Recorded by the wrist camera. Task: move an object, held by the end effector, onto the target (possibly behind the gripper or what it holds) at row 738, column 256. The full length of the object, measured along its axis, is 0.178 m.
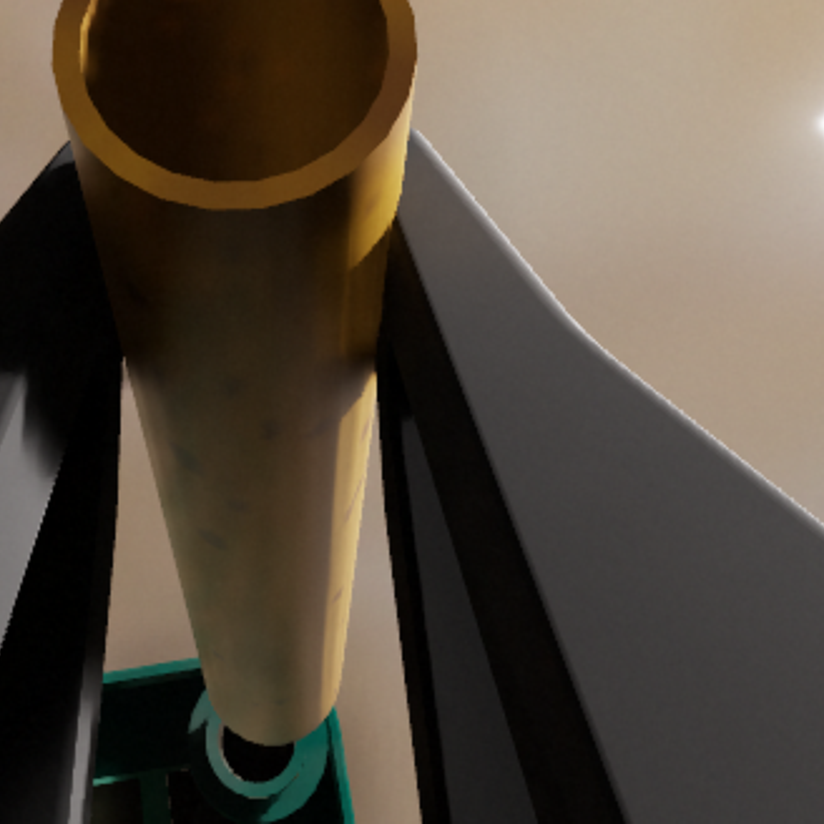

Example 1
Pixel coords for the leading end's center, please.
[272, 668]

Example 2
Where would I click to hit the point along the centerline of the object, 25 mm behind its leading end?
[270, 631]

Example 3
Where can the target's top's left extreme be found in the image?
[204, 738]

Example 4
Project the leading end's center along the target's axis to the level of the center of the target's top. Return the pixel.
[272, 676]

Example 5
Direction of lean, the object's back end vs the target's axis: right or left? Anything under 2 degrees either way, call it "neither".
neither

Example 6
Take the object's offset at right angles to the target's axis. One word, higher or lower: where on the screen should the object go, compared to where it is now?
lower

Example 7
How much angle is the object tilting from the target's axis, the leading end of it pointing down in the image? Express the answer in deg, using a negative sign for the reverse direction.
6.7

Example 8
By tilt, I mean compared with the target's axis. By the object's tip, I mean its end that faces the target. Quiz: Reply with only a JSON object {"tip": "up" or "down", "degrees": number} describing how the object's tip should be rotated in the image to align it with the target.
{"tip": "up", "degrees": 6.7}

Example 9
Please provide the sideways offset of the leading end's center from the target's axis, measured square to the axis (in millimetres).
8.7

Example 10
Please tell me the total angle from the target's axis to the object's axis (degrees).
6.7
